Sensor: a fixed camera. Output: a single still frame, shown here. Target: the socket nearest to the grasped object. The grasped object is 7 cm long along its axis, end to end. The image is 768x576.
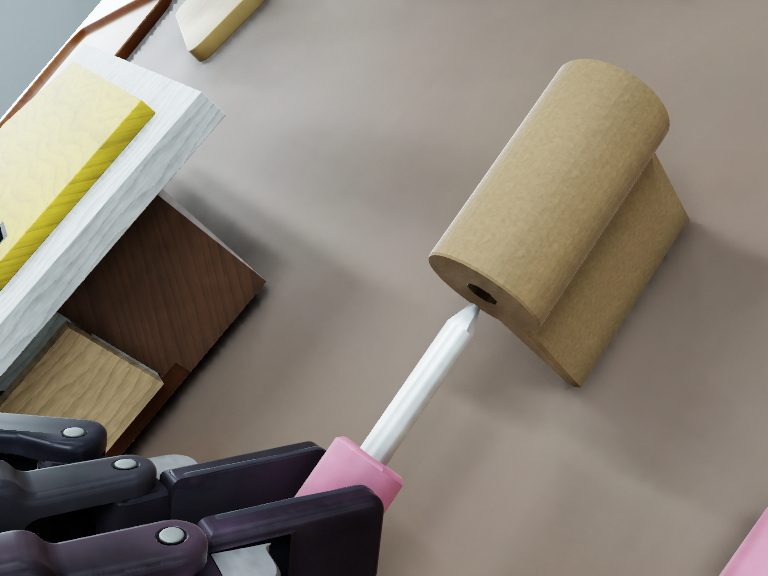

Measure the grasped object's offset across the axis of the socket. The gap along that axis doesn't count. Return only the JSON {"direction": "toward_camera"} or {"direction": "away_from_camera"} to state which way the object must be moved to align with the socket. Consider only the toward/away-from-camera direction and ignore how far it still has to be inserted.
{"direction": "toward_camera"}

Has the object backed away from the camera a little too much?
Yes

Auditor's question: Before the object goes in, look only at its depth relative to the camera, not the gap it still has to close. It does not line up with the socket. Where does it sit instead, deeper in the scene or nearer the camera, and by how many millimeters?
Deeper in the scene, 3 mm
